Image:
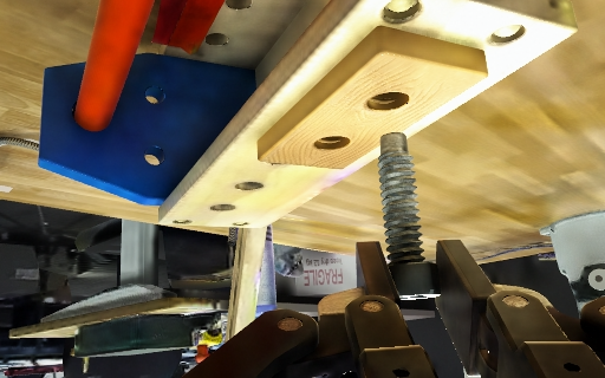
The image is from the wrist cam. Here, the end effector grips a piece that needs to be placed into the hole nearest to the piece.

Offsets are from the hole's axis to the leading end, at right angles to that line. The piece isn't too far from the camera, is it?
Yes, it is.

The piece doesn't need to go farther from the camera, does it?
No, it doesn't.

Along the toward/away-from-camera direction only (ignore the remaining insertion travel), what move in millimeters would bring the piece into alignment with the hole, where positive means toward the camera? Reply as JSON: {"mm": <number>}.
{"mm": 2.1}

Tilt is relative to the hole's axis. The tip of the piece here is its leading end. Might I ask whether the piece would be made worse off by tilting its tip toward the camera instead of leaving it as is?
Yes

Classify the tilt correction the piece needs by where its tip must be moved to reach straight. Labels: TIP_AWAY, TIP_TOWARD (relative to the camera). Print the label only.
TIP_AWAY
